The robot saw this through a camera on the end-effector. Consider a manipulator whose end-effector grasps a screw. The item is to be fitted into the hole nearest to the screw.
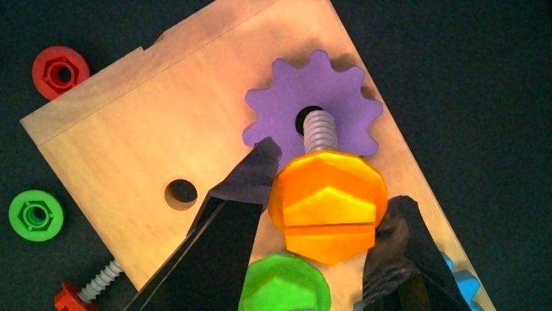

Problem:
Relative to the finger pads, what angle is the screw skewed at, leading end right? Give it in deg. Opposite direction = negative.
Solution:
0
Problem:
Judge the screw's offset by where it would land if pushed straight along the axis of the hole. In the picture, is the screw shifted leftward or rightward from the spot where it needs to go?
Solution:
It's shifted rightward.
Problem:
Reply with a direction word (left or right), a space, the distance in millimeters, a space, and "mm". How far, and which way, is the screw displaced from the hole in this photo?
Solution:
right 1.8 mm
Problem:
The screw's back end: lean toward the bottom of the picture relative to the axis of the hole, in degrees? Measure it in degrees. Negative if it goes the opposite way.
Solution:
21
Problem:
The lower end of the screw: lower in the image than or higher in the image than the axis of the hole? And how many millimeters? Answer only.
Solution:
higher, 0.9 mm
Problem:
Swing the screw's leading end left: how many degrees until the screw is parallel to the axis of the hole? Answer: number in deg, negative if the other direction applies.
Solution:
3
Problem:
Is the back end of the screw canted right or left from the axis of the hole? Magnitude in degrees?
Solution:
left, 3 degrees
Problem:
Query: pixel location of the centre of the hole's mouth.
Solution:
(313, 123)
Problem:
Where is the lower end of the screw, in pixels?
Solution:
(319, 122)
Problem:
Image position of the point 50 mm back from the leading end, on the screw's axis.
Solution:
(327, 208)
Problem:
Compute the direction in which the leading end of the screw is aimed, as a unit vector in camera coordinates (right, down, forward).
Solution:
[0.03, -0.54, 0.84]
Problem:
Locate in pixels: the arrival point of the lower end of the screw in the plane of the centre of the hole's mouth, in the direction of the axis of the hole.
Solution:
(317, 121)
